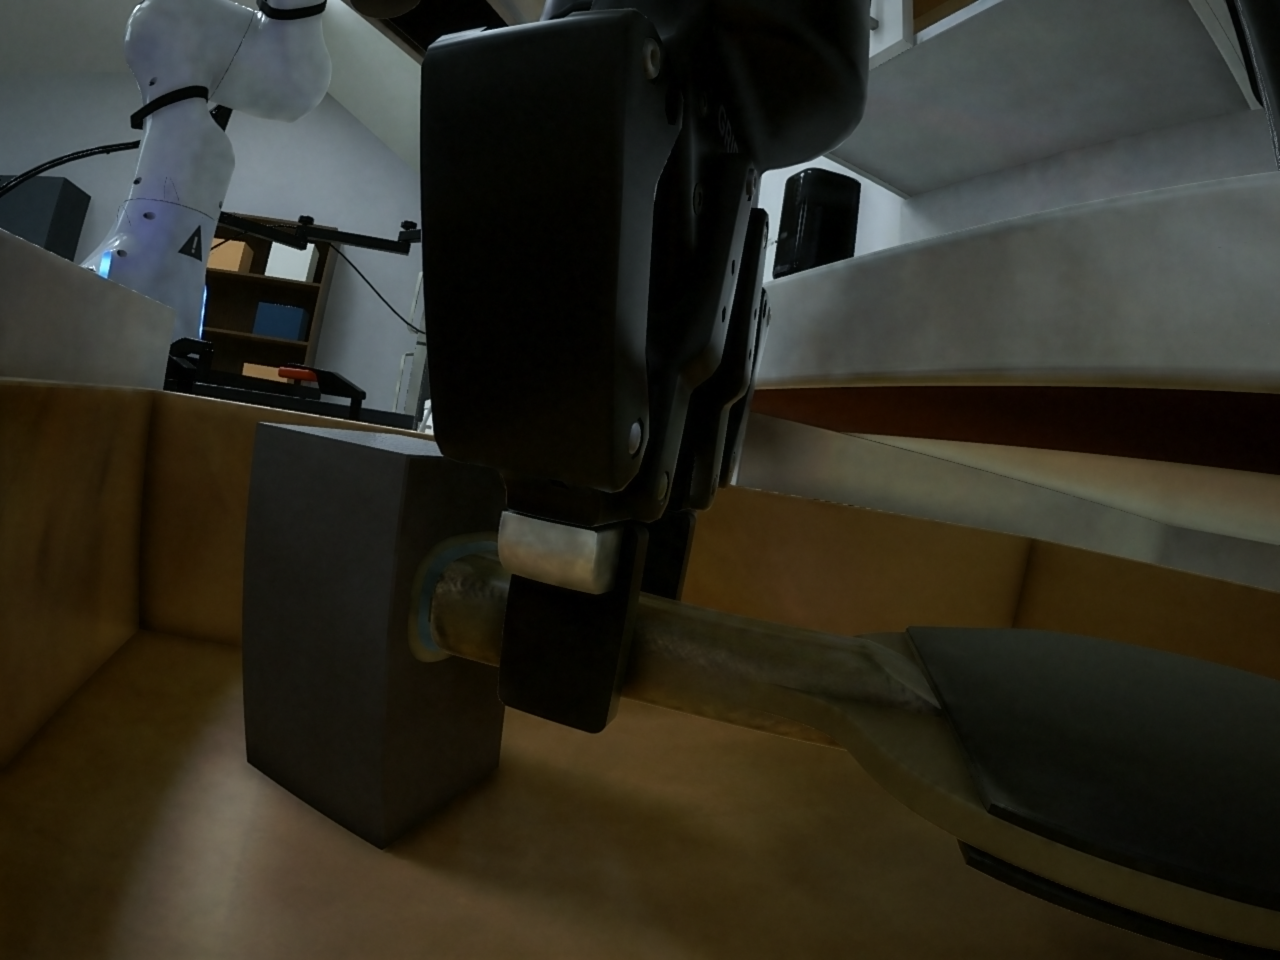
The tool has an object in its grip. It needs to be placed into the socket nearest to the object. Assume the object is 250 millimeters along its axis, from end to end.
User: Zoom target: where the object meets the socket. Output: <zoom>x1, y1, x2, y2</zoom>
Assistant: <zoom>250, 170, 1040, 960</zoom>
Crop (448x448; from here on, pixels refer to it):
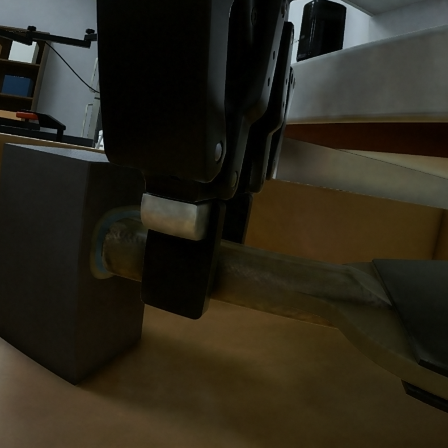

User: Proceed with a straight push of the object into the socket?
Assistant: Yes. It's lined up and straight, so guide it straight in.

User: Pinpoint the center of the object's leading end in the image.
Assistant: (124, 241)

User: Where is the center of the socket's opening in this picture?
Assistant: (122, 240)

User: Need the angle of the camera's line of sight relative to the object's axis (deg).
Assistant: 59°

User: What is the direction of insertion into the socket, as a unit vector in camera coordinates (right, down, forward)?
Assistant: [-0.93, -0.18, 0.31]

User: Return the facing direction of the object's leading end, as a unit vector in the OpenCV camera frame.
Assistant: [-0.94, -0.17, 0.30]

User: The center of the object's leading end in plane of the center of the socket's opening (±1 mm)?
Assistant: yes

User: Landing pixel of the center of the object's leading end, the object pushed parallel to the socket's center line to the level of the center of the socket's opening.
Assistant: (122, 241)

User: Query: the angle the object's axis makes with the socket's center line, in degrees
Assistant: 1°
